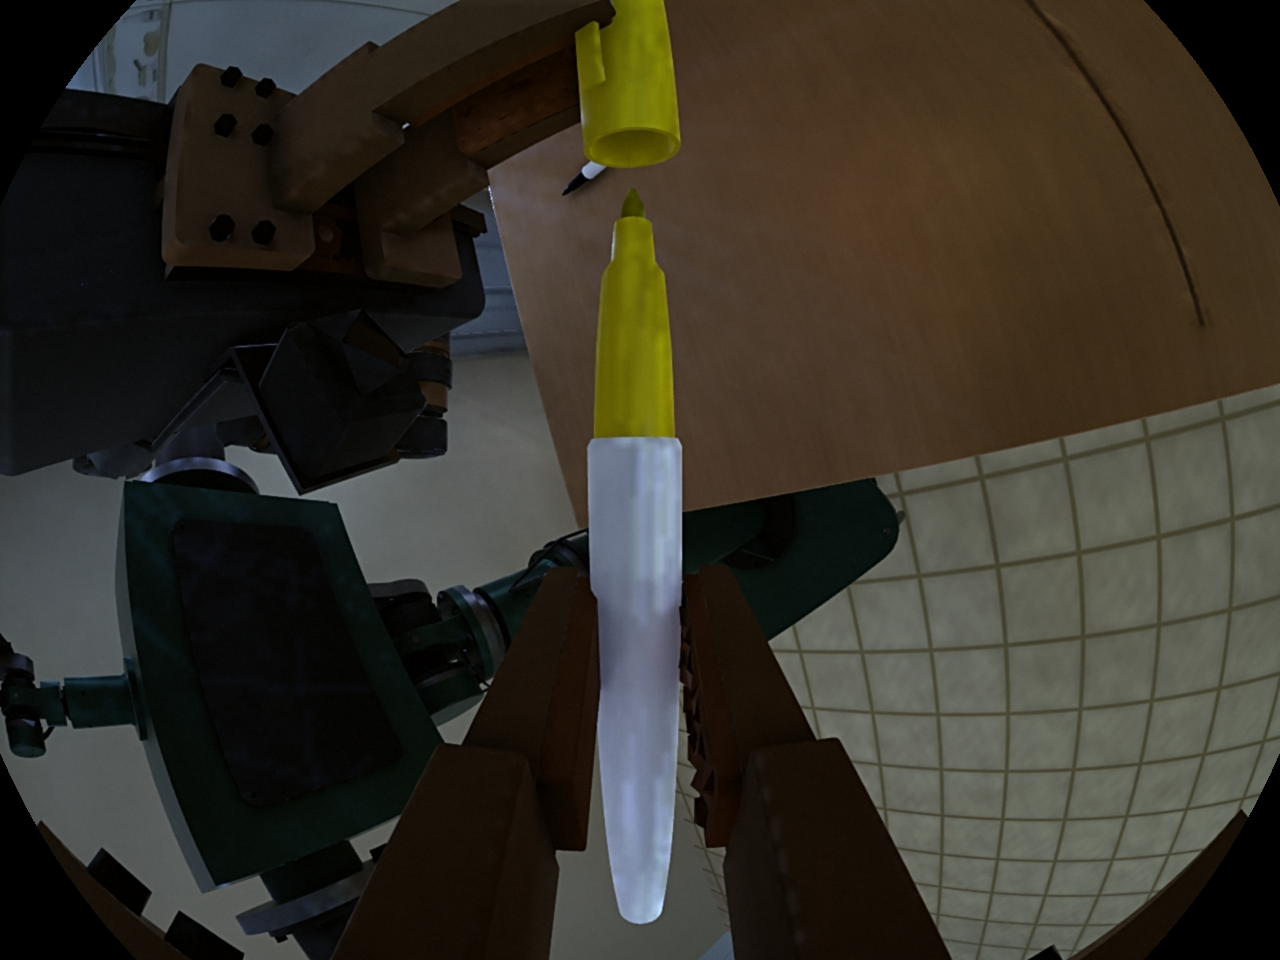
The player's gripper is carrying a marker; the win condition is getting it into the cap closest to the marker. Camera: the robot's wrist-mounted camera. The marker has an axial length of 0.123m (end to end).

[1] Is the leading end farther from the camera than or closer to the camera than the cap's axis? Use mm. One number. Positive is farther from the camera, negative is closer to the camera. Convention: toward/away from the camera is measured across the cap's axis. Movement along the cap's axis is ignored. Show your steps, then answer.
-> Leading end at (632, 190), cap at (632, 149)
Gap along the axis ≈ 4.8 mm
Pushed straight in, it lands at (630, 161)
Its miss has a component of 12.4 px farther from the camera
Scale that way ≈ 2.9 px/mm
Offset = 12.4 / 2.9 = 4.3 mm
So: +4.3
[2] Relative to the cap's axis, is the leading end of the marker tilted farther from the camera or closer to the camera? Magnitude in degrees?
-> farther, 10 degrees
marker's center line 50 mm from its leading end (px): (635, 547)
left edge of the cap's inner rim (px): (589, 152)
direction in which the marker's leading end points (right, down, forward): [-0.01, -1.00, -0.04]
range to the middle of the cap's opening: 7.1 cm
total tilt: 11 degrees
